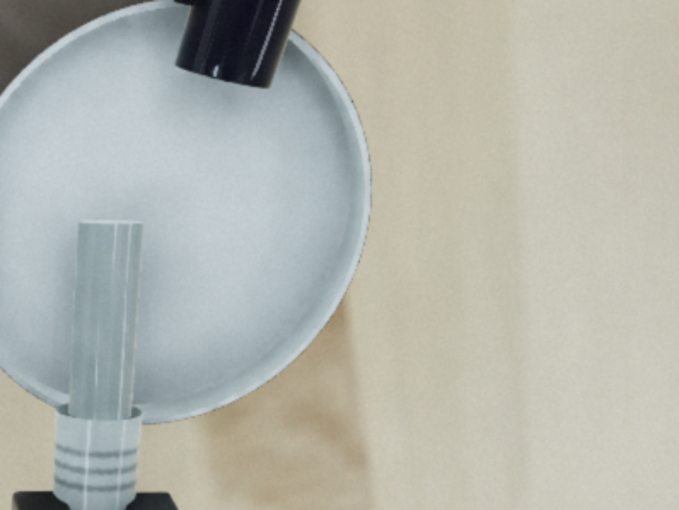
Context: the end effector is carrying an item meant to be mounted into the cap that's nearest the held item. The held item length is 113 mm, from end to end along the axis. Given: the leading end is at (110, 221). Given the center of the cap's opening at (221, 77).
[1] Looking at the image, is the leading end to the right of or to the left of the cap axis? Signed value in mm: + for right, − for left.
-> -8

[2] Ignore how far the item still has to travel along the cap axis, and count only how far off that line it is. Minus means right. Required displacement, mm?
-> -8 mm

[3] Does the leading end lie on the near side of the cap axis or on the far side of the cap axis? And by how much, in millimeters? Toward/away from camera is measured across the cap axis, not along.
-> Unclear from this view: somewhere between 5 mm to the near side and 10 mm to the far side. A closer look or another angle would help.

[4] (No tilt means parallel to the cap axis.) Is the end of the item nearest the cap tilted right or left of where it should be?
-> left

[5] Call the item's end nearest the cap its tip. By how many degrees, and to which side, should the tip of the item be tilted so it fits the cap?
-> 14° to the right

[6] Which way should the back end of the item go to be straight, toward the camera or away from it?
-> Away from the camera, by 7°.
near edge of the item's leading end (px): (108, 223)
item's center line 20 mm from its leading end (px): (102, 366)
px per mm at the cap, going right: 7.8
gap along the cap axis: 21 mm
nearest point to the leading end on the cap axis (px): (171, 234)
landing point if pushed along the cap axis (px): (157, 63)
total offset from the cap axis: 9 mm
